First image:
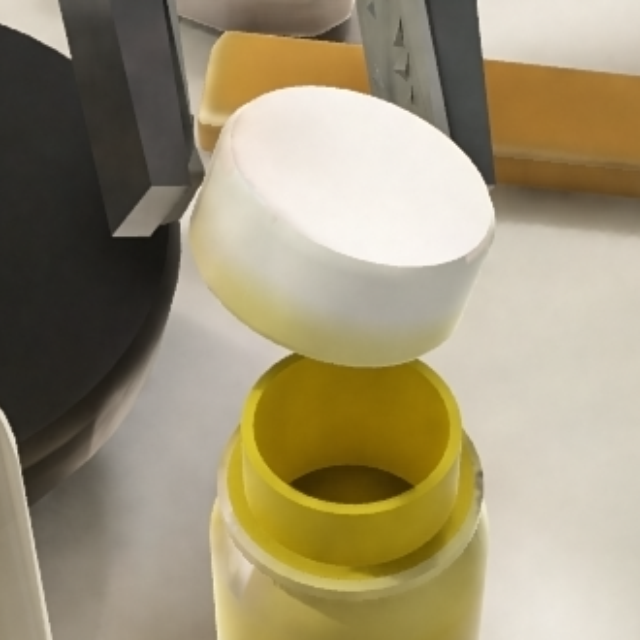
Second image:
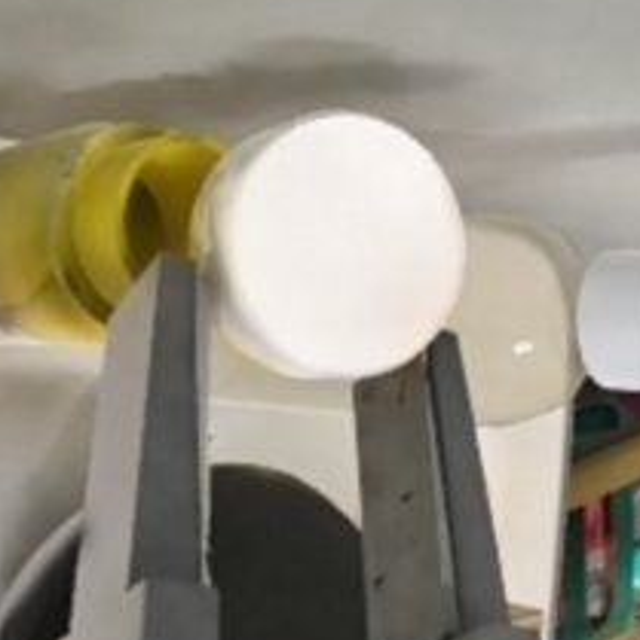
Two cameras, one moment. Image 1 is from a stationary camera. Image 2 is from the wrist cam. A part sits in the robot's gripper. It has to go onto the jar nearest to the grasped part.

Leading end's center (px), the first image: (325, 271)
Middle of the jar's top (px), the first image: (352, 425)
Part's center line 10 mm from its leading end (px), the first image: (352, 202)
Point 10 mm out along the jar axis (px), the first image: (352, 370)
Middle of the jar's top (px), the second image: (192, 224)
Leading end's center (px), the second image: (305, 251)
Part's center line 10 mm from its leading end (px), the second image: (340, 244)
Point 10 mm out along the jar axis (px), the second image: (238, 219)
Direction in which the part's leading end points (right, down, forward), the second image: [-0.33, 0.00, 0.94]
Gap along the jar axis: 22.3 mm
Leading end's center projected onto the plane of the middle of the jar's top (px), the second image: (196, 259)
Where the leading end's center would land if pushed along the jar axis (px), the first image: (325, 399)

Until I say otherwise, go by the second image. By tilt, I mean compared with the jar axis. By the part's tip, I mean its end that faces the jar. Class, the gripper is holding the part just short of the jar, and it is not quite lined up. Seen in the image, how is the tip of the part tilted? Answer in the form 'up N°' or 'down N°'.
down 3.2°

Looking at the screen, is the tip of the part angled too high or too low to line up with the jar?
Too low

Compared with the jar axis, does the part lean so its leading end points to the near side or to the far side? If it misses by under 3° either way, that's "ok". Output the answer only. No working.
Far side

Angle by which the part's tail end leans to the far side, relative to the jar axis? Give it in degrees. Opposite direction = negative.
-18.6

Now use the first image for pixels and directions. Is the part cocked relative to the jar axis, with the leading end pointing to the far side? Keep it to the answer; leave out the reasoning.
No

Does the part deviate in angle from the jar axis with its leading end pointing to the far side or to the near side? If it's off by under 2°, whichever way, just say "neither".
Near side

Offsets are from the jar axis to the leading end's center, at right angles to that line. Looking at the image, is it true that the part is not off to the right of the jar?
Yes

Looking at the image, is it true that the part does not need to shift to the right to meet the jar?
No
